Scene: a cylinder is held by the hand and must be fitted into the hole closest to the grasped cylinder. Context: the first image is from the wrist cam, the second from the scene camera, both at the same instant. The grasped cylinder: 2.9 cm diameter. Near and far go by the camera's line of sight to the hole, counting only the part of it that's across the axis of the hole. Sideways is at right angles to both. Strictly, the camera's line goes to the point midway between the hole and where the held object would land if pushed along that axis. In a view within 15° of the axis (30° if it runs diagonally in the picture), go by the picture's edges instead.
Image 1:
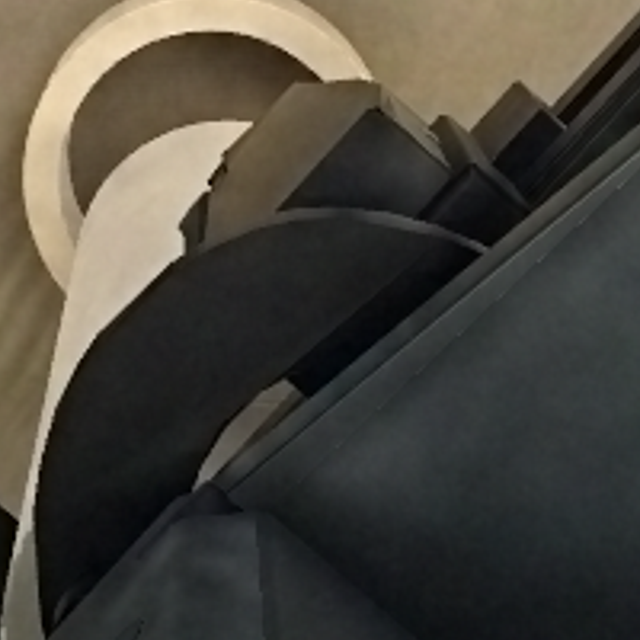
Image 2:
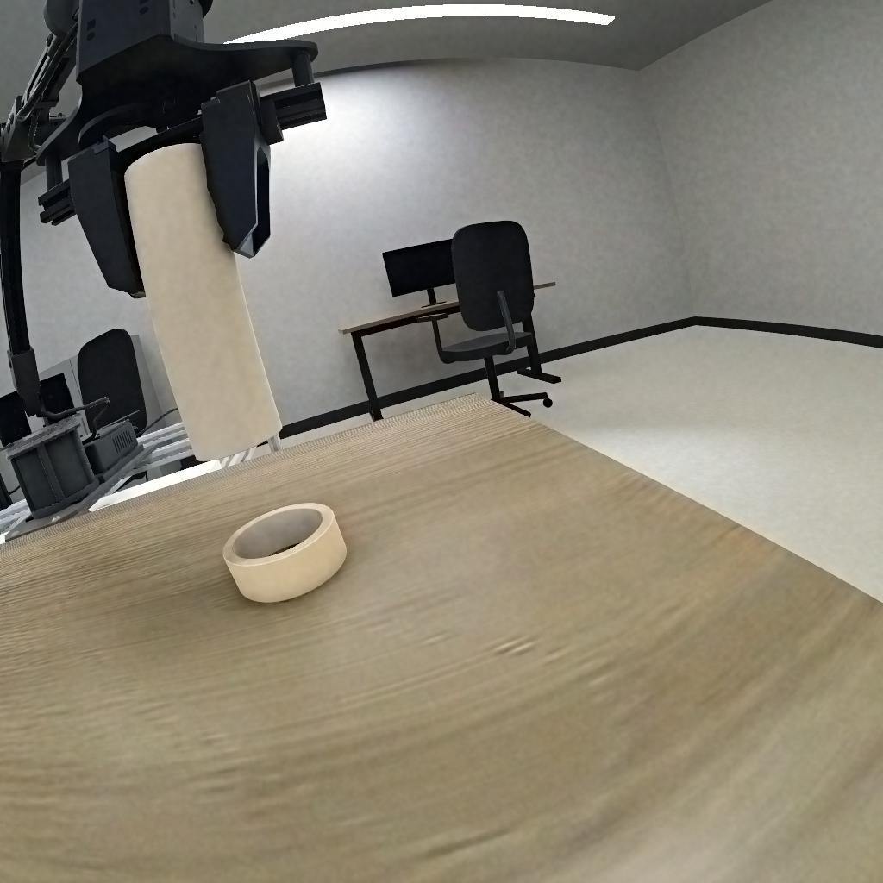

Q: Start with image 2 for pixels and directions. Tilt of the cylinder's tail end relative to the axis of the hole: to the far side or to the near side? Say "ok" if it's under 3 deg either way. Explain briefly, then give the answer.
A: Leading end at (239,442)
50 mm back along its center line: (192,284)
If it were straight, that would be at (192,285)
The difference has a component of 0.4 px to the near side
At about 0.54 px/mm, that's 0.4 / 0.54 = 0.7 mm
Its tail end leans asin(0.7 / 50) = 1° that way, so its leading end points to the far side
Answer: ok
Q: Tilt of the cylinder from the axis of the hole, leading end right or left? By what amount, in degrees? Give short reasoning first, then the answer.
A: Leading end at (239,442)
50 mm back along its center line: (192,284)
If it were straight, that would be at (192,285)
The difference has a component of 0.0 px right
At about 3.3 px/mm, that's 0.0 / 3.3 = 0.0 mm
Its tail end leans asin(0.0 / 50) = 0° that way
Answer: 0 deg
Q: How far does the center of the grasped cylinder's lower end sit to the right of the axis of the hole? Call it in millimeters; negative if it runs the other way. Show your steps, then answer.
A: Leading end at (239,442), hole at (276,531)
Gap along the axis ≈ 33.1 mm
Pushed straight in, it lands at (275,535)
Its miss has a component of 3.0 px left
Scale that way ≈ 2.93 px/mm
Offset = 3.0 / 2.93 = 1.0 mm
Answer: -1.0
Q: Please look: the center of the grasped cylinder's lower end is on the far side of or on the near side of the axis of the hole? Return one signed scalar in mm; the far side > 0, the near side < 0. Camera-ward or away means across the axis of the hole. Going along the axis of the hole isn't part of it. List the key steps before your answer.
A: Leading end at (239,442), hole at (276,531)
Gap along the axis ≈ 33.1 mm
Pushed straight in, it lands at (275,535)
Its miss has a component of 3.1 px to the near side
Scale that way ≈ 1.18 px/mm
Offset = 3.1 / 1.18 = 2.6 mm
Answer: -2.6
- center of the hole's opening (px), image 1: (209,180)
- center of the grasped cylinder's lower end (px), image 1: (227,269)
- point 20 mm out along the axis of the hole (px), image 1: (207,219)
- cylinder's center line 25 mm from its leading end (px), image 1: (230,340)
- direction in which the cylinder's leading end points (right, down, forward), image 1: [0.00, -0.13, 0.99]
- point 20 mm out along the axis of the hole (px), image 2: (255,477)
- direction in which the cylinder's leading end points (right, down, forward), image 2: [0.22, 0.92, 0.33]
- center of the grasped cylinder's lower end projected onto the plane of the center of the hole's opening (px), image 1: (227,197)
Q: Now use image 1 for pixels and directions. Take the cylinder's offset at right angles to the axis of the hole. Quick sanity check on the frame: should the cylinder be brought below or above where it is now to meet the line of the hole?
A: Above
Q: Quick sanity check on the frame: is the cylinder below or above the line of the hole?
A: Below
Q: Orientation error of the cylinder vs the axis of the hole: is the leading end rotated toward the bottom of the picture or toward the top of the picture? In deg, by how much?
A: 0 deg
